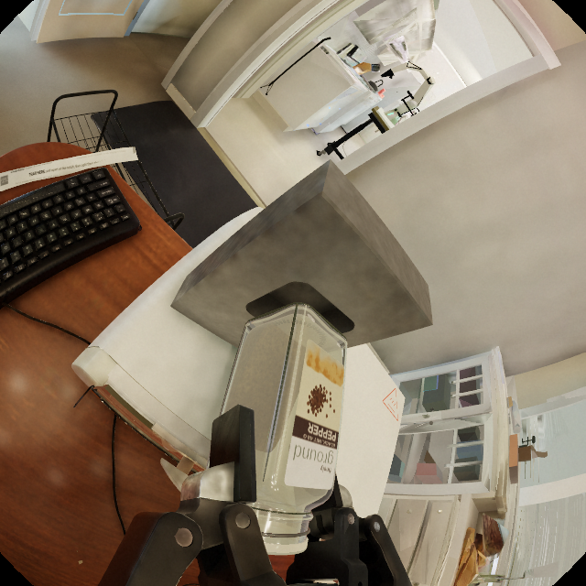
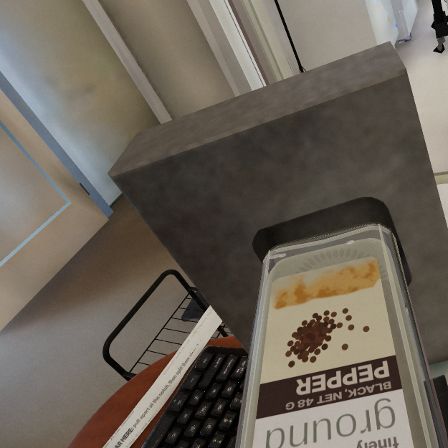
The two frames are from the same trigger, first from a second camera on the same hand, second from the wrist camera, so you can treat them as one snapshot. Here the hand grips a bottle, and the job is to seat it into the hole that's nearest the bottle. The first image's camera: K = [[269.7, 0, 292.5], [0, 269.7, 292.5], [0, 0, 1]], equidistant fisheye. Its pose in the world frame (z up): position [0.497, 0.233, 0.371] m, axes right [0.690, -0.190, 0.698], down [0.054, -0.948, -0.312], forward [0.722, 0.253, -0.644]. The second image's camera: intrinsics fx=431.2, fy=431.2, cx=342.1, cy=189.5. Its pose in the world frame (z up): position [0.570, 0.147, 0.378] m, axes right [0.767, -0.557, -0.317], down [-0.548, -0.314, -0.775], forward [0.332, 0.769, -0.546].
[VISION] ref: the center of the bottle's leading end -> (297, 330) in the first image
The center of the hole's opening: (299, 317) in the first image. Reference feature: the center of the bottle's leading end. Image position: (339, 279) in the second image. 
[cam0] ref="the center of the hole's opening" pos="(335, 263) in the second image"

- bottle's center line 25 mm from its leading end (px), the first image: (289, 374)
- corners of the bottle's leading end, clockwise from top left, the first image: (241, 320), (304, 296), (351, 340), (292, 355)
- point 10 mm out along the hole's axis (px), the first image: (295, 333)
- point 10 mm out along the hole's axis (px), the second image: (337, 284)
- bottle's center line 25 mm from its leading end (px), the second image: (344, 338)
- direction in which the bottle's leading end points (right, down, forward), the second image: [-0.06, -0.51, 0.86]
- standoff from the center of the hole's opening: 0.008 m
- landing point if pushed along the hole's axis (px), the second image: (338, 263)
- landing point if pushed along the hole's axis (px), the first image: (299, 318)

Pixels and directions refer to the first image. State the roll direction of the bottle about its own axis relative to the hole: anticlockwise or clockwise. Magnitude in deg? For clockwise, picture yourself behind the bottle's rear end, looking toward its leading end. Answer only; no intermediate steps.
clockwise, 5°

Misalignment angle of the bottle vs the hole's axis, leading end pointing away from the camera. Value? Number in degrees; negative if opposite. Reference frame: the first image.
+2

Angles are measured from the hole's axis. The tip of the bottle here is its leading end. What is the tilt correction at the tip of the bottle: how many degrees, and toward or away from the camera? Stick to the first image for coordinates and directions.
2° toward the camera

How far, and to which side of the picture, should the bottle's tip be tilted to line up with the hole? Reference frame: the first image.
2° to the right

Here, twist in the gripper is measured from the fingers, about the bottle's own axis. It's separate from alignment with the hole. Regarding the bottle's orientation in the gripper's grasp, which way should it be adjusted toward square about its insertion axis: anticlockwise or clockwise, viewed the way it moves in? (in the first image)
Anticlockwise

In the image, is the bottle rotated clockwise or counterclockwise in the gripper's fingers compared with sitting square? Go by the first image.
clockwise

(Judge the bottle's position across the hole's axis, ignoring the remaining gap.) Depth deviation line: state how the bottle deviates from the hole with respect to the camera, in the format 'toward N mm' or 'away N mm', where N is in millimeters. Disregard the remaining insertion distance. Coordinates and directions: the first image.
away 1 mm

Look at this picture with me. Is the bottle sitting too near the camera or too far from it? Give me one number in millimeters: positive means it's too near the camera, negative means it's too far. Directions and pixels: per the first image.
-1 mm

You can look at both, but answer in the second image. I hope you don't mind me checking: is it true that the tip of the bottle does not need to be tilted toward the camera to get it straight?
No

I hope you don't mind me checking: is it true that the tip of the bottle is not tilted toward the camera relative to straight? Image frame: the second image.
Yes
